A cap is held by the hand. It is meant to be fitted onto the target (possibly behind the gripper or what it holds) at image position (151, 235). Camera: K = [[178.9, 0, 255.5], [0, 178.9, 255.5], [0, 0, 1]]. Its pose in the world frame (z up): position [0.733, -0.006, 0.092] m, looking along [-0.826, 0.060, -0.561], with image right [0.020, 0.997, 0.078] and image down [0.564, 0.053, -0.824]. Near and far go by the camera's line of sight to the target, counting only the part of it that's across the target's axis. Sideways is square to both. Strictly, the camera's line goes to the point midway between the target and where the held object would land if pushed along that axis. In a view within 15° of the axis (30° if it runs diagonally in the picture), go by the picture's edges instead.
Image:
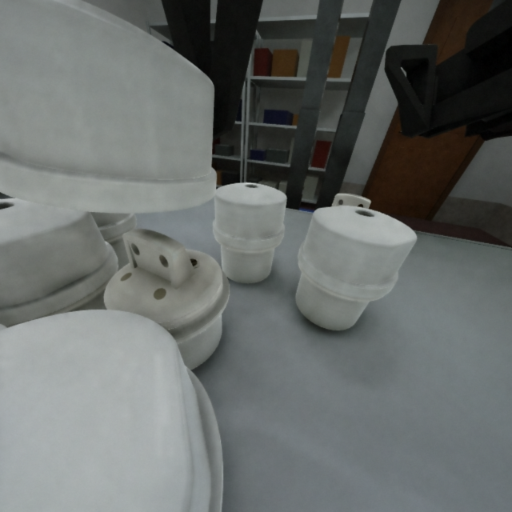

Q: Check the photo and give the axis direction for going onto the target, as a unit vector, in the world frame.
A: [0.00, 0.00, -1.00]

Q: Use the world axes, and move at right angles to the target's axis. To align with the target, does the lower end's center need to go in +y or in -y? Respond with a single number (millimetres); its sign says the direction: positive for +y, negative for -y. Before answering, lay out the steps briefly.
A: Move right ≈ 1.6 mm, along [-0.52, 0.86, 0.00]
Move away from the camera ≈ -5.5 mm, along [-0.86, -0.52, 0.00]
y: 1.6 × 0.86 + -5.5 × -0.52 = 4.2 mm
Answer: 4.2

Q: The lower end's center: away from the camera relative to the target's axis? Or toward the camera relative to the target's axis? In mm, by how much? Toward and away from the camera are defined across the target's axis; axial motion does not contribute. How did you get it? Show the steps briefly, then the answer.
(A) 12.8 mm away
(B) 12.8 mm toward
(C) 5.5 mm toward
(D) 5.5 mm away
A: Lower end at [129, 179], target at [151, 235]
Gap along the axis ≈ 16.5 mm
Pushed straight on, it lands at [144, 229]
Its miss has a component of 7.1 px away from the camera
Scale that way ≈ 1.28 px/mm
Offset = 7.1 / 1.28 = 5.5 mm
Answer: D

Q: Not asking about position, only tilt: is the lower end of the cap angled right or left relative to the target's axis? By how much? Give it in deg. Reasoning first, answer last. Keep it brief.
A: Lower end at [129, 179]
30 mm back along its center line: [103, 30]
If it were straight, that would be at [83, 25]
The difference has a component of 21.2 px right
At about 6.38 px/mm, that's 21.2 / 6.38 = 3.3 mm
Its top leans asin(3.3 / 30) = 6° that way, so its lower end points left
Answer: 6° left

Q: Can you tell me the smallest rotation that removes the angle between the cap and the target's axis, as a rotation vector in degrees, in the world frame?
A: [7, 0, 0]

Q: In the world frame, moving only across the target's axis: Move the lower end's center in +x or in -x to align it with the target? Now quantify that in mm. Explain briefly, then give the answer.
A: Move right ≈ 1.6 mm, along [-0.52, 0.86, 0.00]
Move away from the camera ≈ -5.5 mm, along [-0.86, -0.52, 0.00]
x: 1.6 × -0.52 + -5.5 × -0.86 = 3.9 mm
Answer: 3.9 mm +x
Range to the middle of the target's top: 7.0 cm
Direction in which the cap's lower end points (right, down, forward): [-0.20, 0.82, 0.54]
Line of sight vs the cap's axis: 75°
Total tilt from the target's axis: 7°
